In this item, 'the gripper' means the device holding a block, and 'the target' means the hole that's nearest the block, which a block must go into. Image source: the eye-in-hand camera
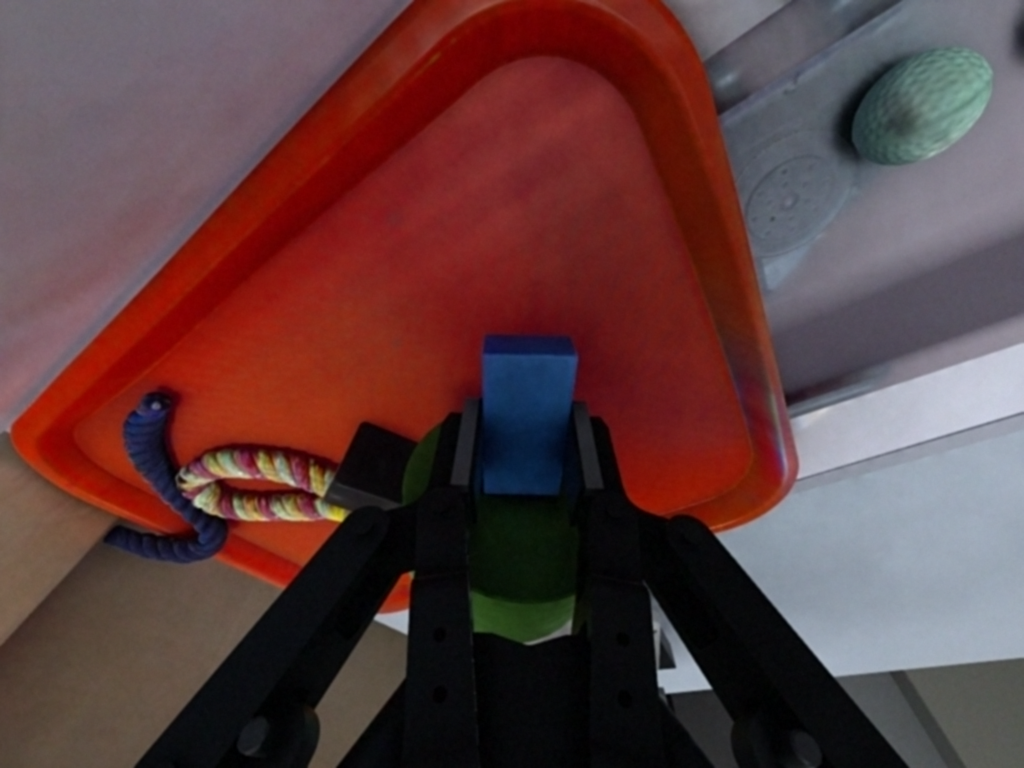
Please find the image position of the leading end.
(520, 481)
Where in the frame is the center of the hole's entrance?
(518, 480)
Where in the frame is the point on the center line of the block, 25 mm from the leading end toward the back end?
(523, 432)
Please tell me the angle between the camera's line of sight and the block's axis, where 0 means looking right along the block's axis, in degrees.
44
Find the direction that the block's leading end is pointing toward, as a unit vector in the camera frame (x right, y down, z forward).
[-0.03, 0.86, 0.51]
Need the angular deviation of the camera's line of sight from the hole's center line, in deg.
37
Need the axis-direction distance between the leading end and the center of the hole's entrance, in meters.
0.003
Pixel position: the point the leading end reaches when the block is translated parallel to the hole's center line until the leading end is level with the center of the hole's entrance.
(519, 486)
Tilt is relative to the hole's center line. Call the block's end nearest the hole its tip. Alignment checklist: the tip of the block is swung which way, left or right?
right
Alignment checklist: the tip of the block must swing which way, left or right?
left
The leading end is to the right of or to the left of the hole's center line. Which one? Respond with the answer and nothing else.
Right
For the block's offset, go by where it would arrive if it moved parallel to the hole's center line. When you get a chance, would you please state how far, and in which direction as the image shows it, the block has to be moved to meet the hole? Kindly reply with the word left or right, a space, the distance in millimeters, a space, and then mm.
left 1 mm
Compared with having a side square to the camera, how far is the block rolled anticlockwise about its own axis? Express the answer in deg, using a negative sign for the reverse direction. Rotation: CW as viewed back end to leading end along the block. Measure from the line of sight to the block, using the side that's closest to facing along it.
3
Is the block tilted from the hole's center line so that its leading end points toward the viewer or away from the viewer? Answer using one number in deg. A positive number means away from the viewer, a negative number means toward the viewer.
-6
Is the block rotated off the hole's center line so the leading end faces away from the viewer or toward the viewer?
Toward
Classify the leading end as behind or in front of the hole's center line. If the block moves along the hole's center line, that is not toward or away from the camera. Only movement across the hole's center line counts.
In front
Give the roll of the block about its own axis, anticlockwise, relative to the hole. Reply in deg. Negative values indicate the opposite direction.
1
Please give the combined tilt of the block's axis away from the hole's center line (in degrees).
12
